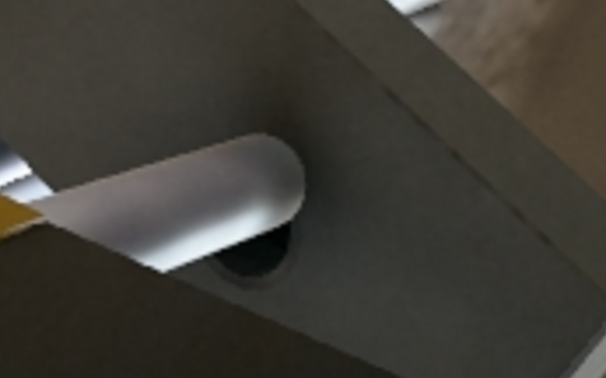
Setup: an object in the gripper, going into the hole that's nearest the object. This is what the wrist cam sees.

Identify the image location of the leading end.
(262, 180)

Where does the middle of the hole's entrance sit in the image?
(243, 222)

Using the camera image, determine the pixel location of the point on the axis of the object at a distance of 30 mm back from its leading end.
(133, 226)

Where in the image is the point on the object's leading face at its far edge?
(223, 196)

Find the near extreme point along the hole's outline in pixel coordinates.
(286, 207)

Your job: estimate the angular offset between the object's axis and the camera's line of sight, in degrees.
29 deg

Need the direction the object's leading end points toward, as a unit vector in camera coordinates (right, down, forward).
[0.46, -0.11, 0.88]

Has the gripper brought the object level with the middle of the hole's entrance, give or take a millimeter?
yes

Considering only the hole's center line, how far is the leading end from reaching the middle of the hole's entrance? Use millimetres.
1.0 mm

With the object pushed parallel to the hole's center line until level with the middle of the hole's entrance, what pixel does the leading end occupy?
(267, 179)

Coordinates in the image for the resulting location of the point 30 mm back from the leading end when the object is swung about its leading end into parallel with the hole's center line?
(99, 242)

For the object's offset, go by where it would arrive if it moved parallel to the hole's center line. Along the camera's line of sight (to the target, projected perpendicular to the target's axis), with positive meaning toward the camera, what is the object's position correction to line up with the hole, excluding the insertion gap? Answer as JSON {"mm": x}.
{"mm": -5.8}

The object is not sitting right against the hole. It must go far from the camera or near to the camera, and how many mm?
Far from the camera, by 5.8 mm.

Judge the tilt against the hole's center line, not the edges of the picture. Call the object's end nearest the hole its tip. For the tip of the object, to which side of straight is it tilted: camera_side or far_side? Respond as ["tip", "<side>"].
["tip", "far_side"]

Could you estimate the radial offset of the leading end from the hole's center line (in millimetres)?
7.0 mm
